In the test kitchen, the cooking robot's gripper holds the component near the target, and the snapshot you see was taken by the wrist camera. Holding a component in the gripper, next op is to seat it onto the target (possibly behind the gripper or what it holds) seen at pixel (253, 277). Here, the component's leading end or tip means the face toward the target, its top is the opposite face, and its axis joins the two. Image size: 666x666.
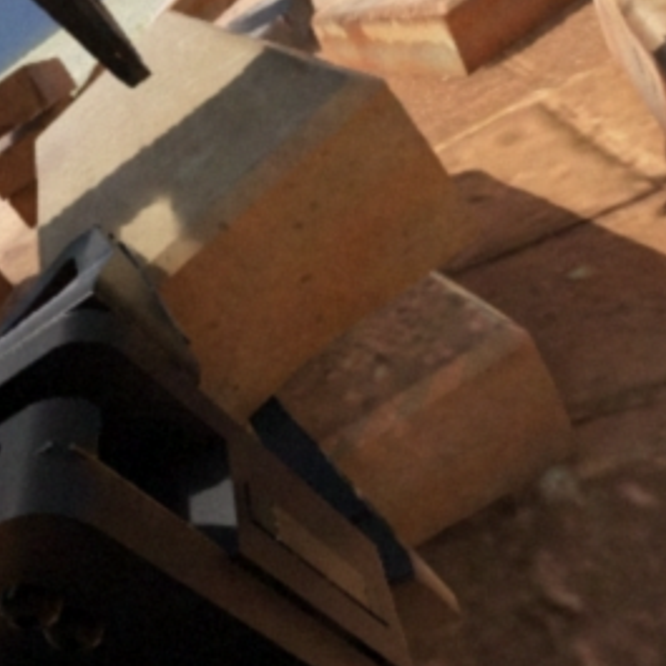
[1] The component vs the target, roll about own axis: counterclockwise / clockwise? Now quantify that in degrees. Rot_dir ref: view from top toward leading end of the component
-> Clockwise, 1 degree
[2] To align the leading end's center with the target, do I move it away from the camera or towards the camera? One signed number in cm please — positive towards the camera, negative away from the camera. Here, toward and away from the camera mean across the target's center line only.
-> +0.06
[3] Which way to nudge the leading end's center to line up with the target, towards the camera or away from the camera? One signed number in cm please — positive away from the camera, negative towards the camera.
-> -0.06
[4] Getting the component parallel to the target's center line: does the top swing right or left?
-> Right
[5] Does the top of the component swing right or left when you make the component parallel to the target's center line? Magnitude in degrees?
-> Right, 8 degrees
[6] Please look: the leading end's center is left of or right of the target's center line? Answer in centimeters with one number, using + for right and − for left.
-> +0.06
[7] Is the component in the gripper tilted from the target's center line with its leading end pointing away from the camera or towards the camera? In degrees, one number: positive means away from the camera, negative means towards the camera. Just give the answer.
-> +5
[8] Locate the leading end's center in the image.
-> (212, 213)
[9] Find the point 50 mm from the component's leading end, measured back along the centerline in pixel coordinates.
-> (126, 121)
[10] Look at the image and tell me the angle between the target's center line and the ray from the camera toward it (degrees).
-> 61 degrees
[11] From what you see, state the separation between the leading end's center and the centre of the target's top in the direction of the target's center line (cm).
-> 3.34 cm
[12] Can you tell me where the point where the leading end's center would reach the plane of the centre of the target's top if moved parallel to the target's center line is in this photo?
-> (254, 276)
